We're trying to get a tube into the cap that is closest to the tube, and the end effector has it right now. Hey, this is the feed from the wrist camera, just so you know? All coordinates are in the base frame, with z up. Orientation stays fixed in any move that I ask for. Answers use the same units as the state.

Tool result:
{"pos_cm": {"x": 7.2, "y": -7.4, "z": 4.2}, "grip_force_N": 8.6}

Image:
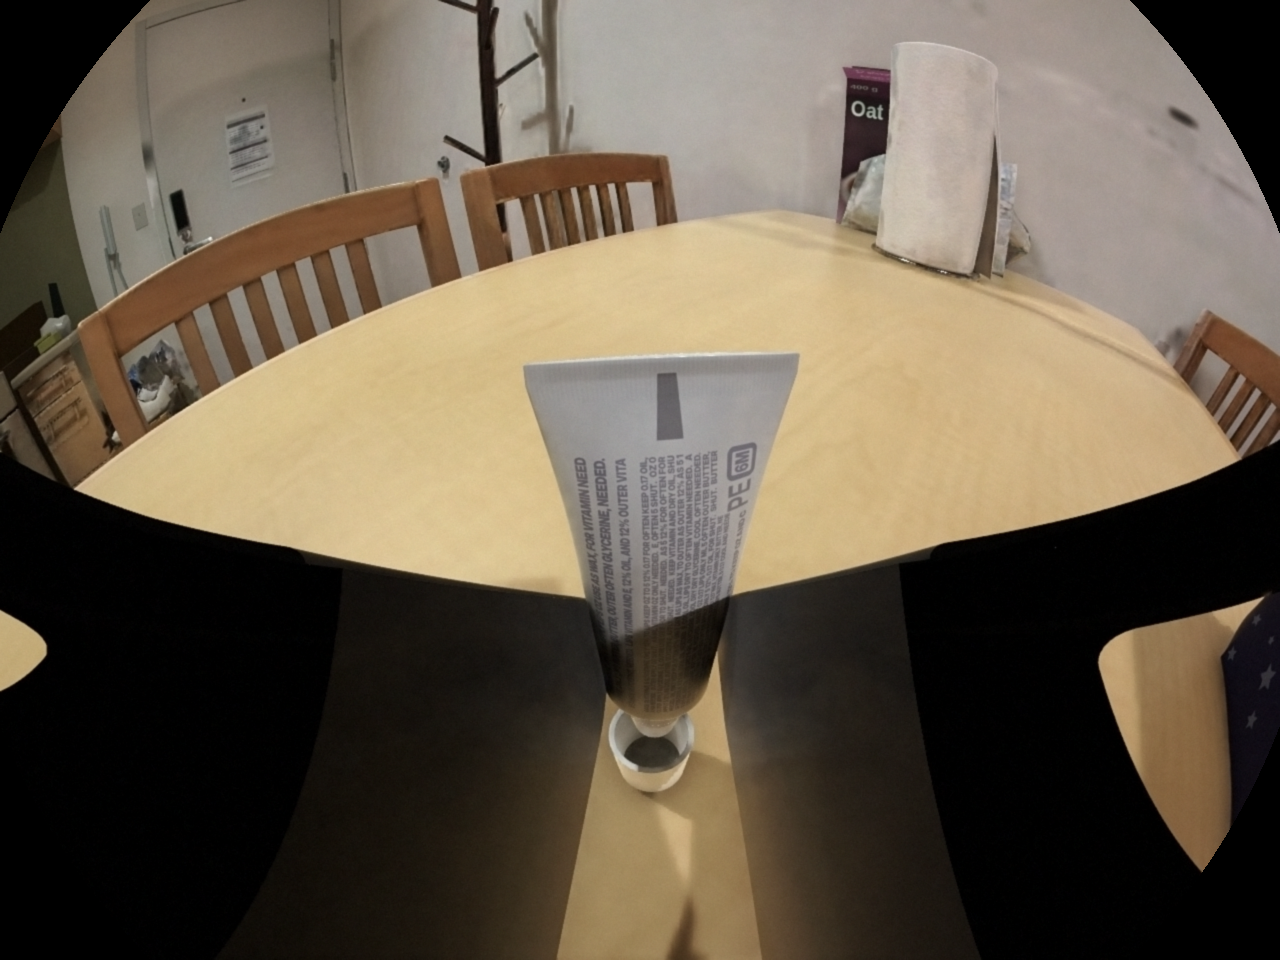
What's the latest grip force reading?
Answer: 8.6 N
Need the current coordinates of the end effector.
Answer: {"x": 7.2, "y": -7.4, "z": 4.2}
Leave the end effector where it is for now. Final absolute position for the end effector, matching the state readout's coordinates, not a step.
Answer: {"x": 7.2, "y": -7.4, "z": 4.2}
